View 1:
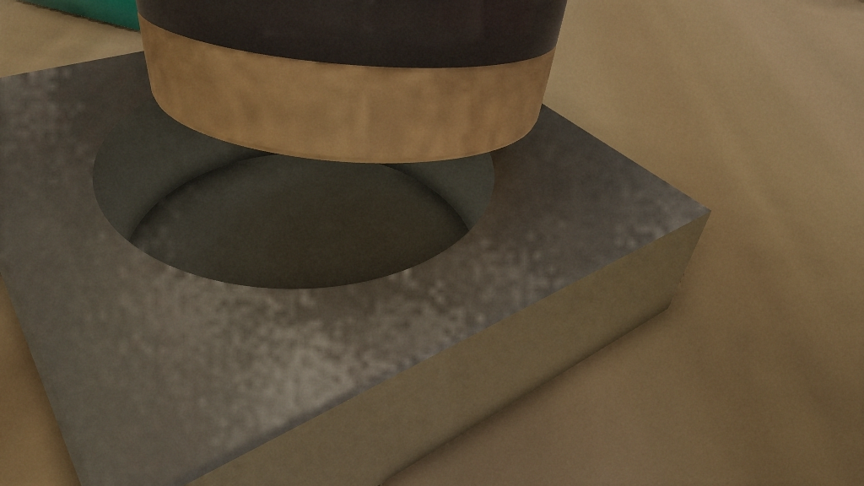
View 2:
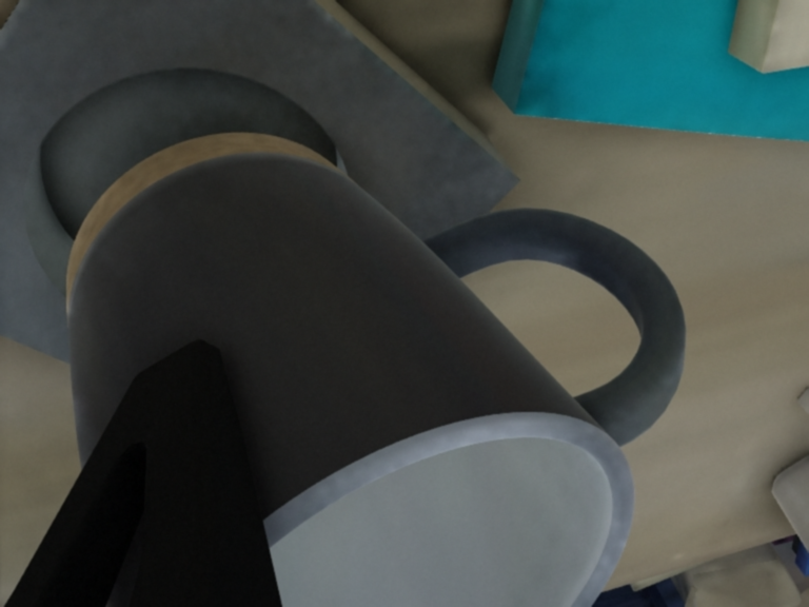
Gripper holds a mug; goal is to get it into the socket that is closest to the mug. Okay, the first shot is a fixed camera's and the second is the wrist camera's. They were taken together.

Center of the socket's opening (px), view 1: (302, 153)
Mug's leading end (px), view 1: (351, 94)
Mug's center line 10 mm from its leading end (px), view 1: (353, 43)
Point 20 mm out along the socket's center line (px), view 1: (298, 61)
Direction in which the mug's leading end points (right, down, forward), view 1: [-0.09, 0.88, 0.47]
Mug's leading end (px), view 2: (229, 274)
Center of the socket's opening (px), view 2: (197, 223)
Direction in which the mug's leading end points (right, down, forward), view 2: [-0.42, -0.54, 0.73]
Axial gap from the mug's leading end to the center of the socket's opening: 11.6 mm
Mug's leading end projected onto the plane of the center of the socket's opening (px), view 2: (227, 249)
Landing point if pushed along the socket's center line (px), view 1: (350, 144)
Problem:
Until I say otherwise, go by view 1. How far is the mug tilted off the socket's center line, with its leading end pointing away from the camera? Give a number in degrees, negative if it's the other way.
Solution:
-12
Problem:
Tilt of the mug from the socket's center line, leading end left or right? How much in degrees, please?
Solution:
2° left
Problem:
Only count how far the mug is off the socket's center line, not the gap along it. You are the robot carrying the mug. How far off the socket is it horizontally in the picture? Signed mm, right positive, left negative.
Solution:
+9.9 mm
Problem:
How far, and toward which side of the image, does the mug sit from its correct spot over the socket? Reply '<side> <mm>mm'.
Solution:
right 9.9mm
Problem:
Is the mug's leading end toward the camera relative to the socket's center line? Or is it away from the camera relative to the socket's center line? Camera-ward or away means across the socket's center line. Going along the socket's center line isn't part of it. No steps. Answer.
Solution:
Away
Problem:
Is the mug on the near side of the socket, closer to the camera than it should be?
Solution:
No
